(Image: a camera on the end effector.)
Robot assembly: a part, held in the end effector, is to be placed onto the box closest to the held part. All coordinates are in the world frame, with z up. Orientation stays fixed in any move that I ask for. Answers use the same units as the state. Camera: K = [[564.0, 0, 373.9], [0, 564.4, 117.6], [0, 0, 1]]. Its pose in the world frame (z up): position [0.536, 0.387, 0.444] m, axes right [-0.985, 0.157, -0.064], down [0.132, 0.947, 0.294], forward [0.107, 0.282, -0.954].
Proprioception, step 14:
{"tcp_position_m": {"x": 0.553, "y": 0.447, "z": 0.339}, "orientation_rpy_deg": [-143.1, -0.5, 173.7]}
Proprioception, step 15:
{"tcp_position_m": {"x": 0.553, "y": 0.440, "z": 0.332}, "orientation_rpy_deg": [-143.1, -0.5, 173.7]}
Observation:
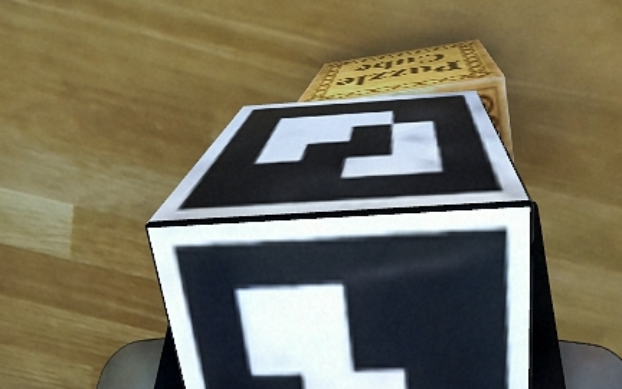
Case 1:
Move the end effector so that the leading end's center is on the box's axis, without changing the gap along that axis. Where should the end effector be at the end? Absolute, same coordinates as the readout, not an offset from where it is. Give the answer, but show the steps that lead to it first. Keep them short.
Now at {"x": 0.553, "y": 0.440, "z": 0.332}
Move by {"x": -0.010, "y": 0.006, "z": 0.000}
x: 0.553 - 0.010 = 0.543
y: 0.440 + 0.006 = 0.446
z: 0.332 + 0.000 = 0.332
Final answer: {"x": 0.543, "y": 0.446, "z": 0.332}

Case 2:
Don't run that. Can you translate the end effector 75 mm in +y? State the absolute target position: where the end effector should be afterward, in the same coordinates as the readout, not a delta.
{"x": 0.553, "y": 0.515, "z": 0.332}
